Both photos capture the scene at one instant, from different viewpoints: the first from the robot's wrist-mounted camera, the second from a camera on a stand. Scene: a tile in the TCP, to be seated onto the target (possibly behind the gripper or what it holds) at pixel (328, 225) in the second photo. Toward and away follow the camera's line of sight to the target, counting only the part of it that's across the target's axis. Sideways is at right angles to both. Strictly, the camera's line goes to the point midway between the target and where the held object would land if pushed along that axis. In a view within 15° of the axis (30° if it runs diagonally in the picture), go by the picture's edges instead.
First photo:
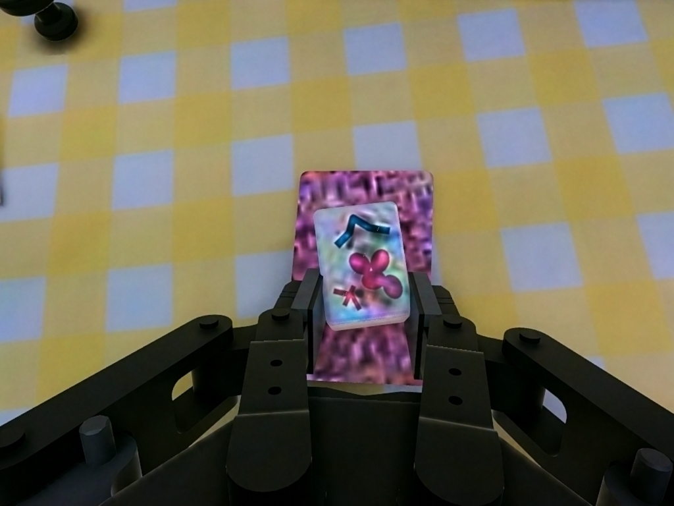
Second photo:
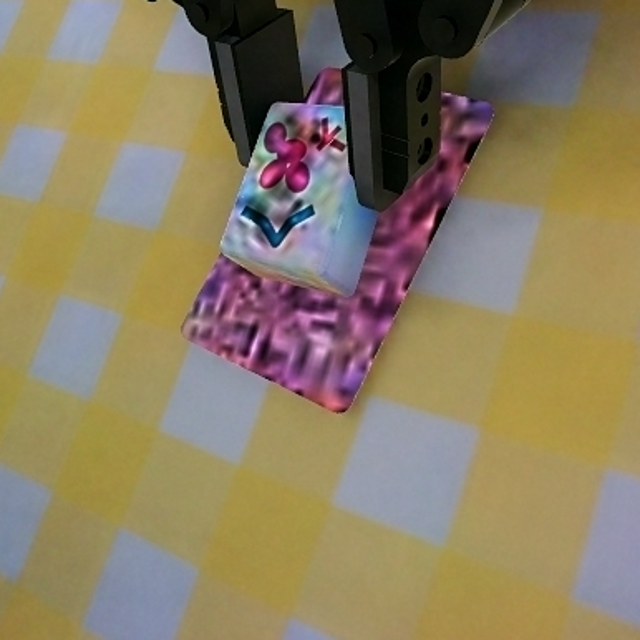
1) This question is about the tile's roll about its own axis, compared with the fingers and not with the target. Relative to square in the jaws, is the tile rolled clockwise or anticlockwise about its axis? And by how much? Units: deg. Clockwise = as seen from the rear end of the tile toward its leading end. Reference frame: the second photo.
anticlockwise, 9°
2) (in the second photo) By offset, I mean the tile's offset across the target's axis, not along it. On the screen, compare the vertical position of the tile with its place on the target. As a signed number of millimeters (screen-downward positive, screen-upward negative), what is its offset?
-2 mm
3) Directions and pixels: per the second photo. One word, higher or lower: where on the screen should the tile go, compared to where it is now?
lower
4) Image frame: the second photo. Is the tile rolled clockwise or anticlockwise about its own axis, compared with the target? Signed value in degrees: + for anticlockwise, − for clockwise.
9
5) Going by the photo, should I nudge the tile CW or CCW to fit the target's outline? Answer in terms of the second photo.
Nudge it 9° CW.
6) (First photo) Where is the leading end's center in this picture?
(361, 273)
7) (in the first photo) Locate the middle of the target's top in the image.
(362, 269)
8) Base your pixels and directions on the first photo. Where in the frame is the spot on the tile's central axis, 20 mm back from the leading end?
(361, 260)
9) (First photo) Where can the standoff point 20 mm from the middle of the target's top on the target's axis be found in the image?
(361, 256)
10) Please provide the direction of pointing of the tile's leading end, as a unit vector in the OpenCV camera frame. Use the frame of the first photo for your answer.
[0.06, 0.27, 0.96]
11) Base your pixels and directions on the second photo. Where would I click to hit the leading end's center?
(328, 212)
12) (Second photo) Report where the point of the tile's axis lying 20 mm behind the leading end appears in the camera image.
(294, 181)
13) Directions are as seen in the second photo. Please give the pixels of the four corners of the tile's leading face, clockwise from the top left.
(304, 135), (404, 145), (354, 300), (254, 277)
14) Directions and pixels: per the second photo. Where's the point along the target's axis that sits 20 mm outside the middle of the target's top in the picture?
(296, 195)
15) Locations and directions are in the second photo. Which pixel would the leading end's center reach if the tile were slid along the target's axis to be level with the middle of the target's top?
(333, 217)
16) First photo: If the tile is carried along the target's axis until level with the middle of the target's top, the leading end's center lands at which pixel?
(361, 275)
